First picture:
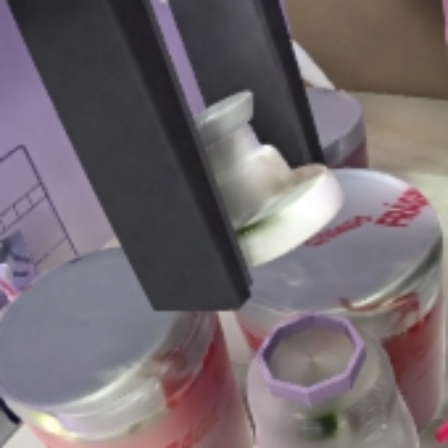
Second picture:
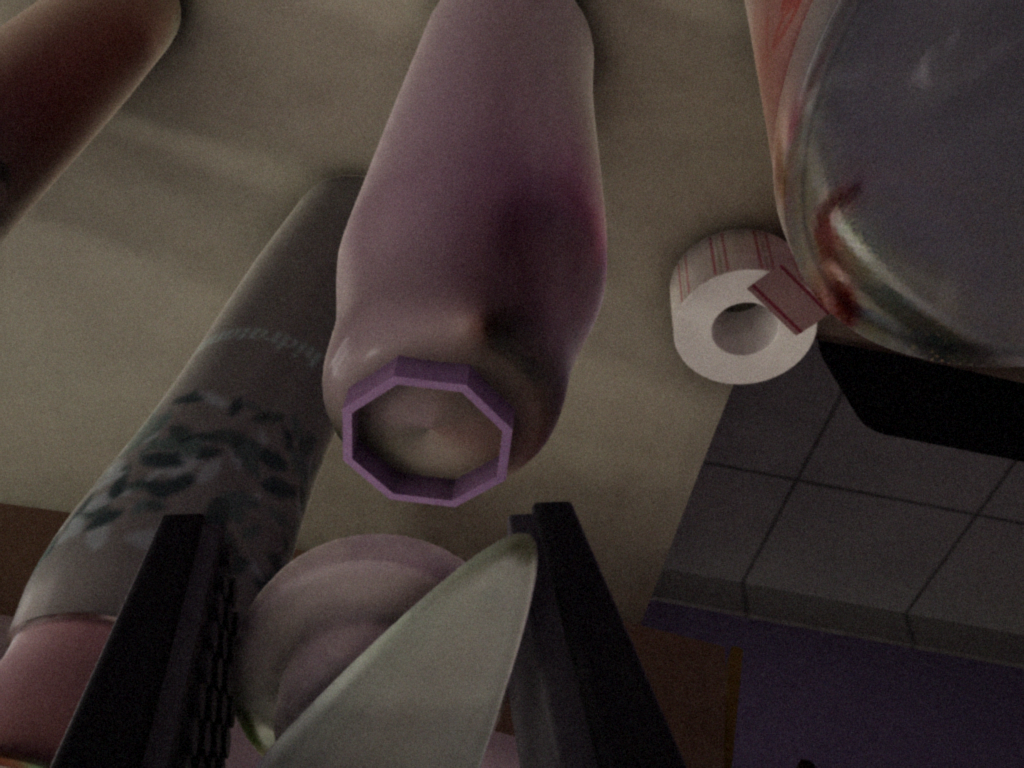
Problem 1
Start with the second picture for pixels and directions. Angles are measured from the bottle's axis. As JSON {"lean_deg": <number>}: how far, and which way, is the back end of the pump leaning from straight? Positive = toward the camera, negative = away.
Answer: {"lean_deg": 24}
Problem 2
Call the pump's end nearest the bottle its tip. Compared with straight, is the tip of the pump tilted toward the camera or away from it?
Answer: The tip is tilted 24° away from the camera.
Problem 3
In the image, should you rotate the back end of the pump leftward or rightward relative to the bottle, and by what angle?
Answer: Leftward, 4°
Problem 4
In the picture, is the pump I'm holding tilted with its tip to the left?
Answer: Yes
